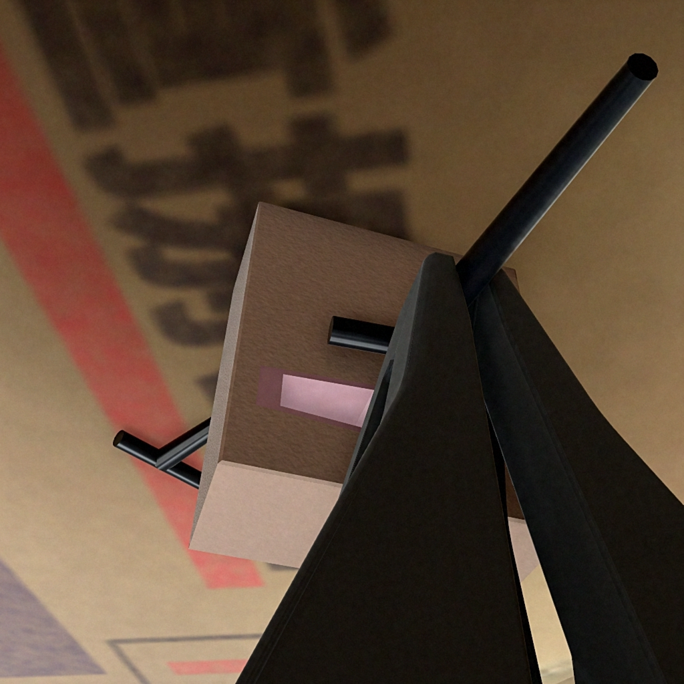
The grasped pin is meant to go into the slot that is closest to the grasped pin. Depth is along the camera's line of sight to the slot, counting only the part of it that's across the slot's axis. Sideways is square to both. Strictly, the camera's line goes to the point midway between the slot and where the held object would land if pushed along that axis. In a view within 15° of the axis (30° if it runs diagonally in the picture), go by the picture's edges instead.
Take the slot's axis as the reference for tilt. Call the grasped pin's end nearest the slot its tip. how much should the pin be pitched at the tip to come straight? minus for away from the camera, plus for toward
+24°

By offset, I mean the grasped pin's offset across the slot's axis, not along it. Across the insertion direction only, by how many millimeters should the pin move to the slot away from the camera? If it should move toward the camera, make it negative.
-12.1 mm
